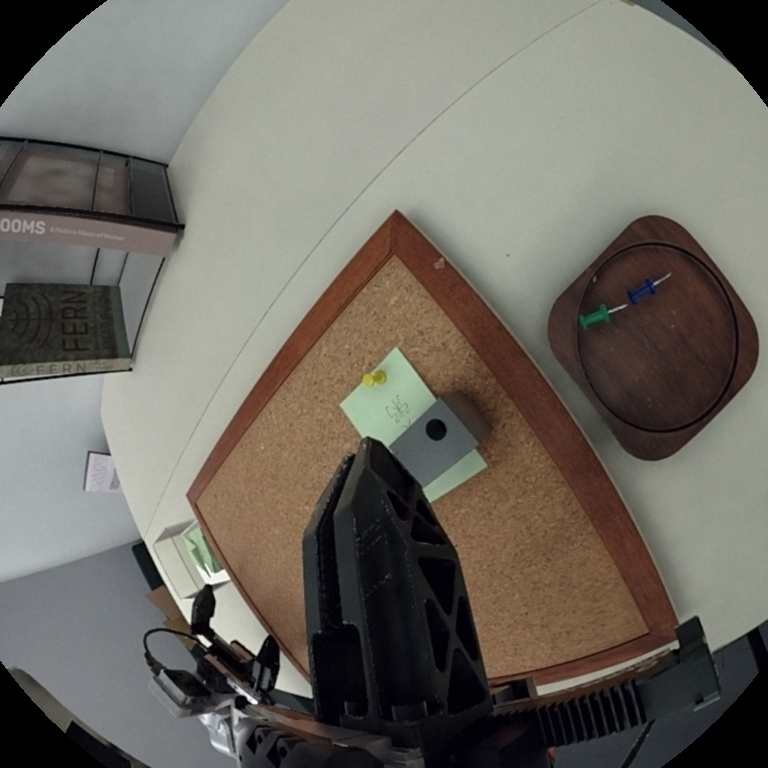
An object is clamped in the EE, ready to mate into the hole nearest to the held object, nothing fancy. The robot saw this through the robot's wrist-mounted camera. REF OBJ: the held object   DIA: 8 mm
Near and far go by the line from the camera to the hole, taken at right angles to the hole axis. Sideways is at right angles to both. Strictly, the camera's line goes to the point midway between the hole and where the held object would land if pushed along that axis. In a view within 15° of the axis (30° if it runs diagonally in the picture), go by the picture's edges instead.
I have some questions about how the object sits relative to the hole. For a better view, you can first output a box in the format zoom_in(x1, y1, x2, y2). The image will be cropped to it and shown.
zoom_in(380, 380, 480, 480)
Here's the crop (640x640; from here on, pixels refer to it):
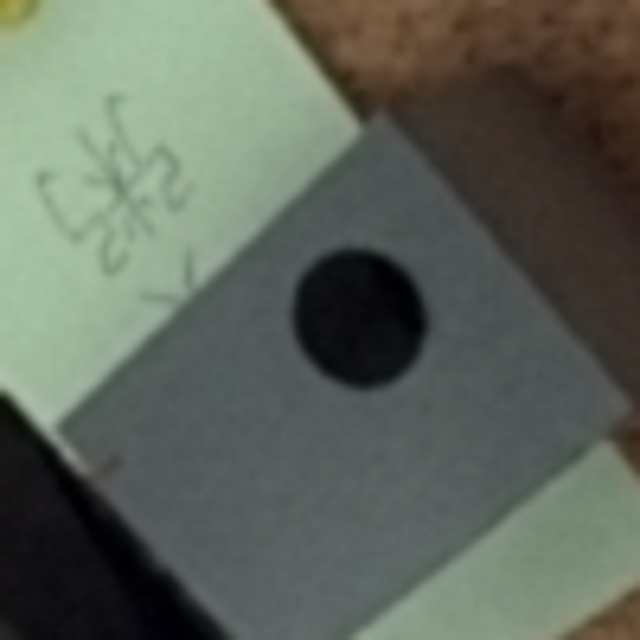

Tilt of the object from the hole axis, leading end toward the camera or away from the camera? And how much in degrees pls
Hard to tell from this view: somewhere between 10° toward and 18° away. I'd look again from closer, or from another side.

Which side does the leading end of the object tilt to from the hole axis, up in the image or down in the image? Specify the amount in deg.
Can't tell exactly from this view: somewhere between 24° up and 4° down. A closer look or another angle would help.

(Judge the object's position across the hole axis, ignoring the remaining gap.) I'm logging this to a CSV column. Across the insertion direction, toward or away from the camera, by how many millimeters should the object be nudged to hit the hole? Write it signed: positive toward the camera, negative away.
2

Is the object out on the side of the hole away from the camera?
Yes
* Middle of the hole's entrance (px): (358, 318)
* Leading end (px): (123, 458)
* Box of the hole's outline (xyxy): [291, 247, 427, 389]
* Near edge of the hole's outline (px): (416, 284)
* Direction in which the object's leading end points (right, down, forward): [0.52, -0.12, 0.84]
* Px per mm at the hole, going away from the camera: 13.9
